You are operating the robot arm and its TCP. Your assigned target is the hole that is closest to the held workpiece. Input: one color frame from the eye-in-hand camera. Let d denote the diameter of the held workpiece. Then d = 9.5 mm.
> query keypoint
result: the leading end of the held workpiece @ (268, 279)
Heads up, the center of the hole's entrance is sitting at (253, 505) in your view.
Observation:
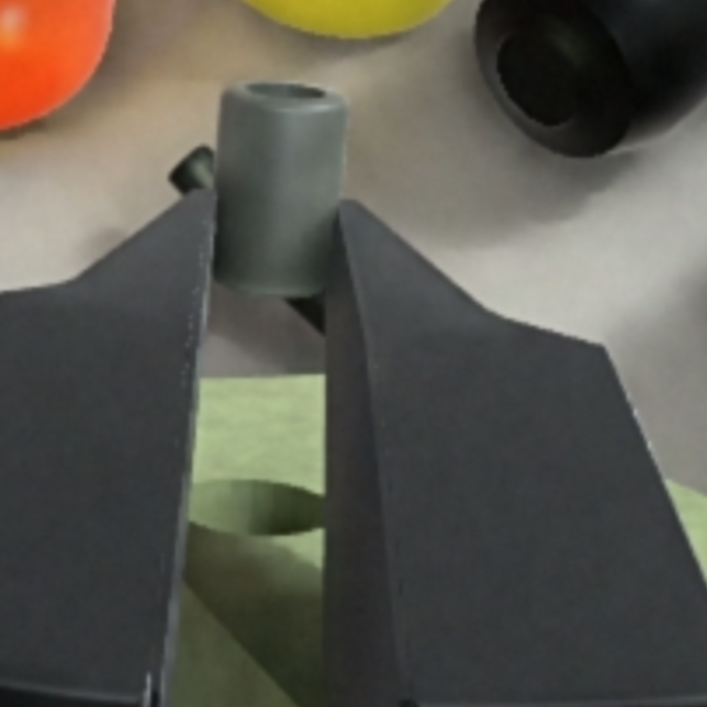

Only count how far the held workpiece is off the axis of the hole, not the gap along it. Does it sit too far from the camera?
Yes.
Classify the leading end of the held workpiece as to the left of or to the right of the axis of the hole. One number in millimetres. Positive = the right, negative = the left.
0
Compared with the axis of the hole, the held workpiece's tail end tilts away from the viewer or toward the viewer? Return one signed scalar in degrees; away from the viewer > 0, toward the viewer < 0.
-9
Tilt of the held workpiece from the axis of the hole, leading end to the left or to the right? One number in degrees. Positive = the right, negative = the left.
-1
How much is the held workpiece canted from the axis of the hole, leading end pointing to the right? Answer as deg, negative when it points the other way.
-1
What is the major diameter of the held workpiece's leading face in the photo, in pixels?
128 px
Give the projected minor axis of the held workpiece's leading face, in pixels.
41 px
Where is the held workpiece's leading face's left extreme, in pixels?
(205, 273)
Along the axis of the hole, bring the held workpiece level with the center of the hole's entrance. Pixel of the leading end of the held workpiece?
(253, 483)
